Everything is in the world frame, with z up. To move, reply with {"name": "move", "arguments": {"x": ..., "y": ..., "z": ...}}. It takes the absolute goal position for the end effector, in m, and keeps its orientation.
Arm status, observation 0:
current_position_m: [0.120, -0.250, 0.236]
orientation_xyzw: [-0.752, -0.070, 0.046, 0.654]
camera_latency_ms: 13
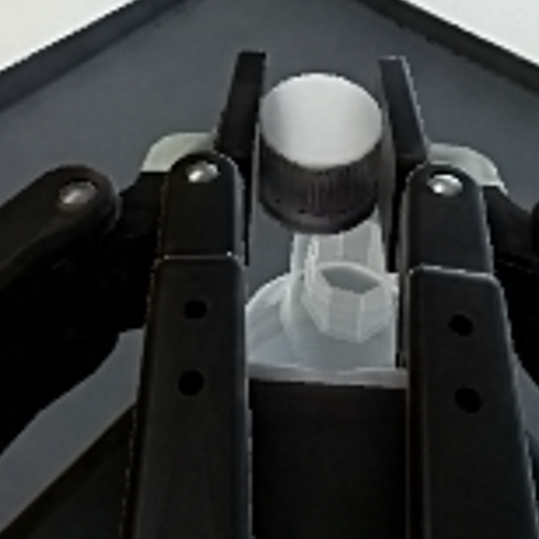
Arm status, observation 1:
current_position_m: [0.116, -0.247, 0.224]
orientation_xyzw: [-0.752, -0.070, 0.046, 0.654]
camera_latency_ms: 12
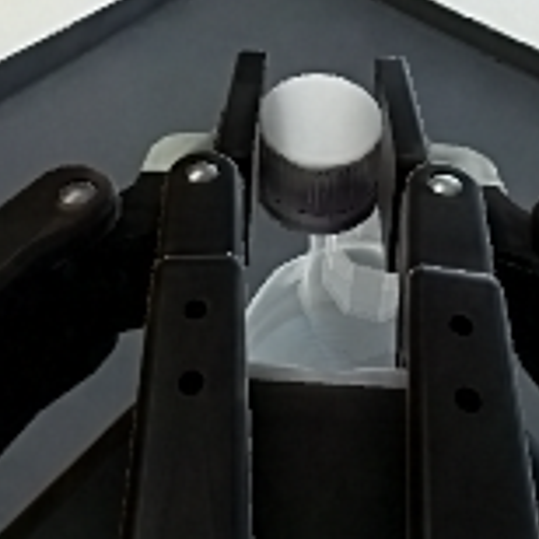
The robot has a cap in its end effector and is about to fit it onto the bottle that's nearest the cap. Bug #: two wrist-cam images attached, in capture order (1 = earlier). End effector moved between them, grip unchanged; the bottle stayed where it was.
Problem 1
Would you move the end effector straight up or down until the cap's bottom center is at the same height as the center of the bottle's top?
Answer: {"name": "move", "arguments": {"x": 0.116, "y": -0.247, "z": 0.208}}
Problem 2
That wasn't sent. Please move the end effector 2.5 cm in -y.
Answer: {"name": "move", "arguments": {"x": 0.116, "y": -0.272, "z": 0.224}}
